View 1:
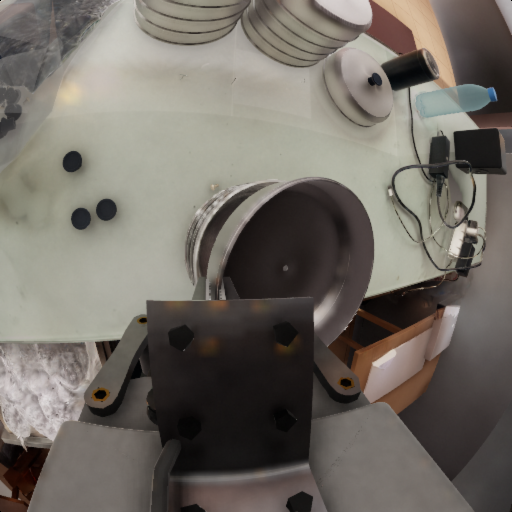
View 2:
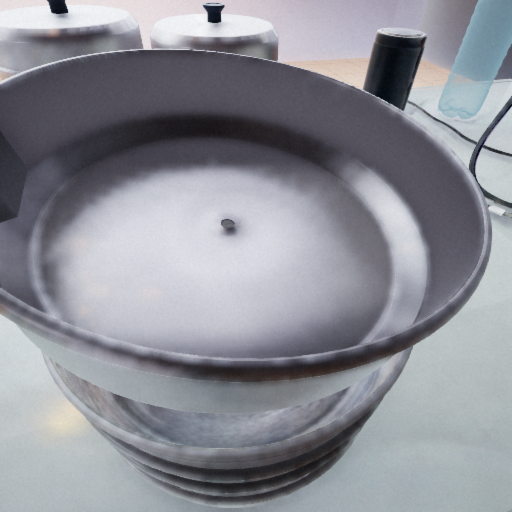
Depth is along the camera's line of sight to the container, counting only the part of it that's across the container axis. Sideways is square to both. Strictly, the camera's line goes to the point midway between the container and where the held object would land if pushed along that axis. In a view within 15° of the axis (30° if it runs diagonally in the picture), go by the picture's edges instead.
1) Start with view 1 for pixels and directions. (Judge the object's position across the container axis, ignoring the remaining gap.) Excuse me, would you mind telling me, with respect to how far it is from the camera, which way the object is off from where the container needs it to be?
Too near the camera
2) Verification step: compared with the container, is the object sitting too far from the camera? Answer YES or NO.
NO
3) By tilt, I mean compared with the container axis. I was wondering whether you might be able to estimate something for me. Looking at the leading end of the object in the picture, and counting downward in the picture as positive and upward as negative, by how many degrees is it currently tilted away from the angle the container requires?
-2°
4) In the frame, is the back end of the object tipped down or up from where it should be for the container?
down
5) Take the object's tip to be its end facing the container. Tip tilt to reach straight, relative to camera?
7° away from the camera.
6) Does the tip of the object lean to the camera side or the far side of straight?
It leans to the camera side, by 7°.
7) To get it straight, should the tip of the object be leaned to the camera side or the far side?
Lean it 7° to the far side.
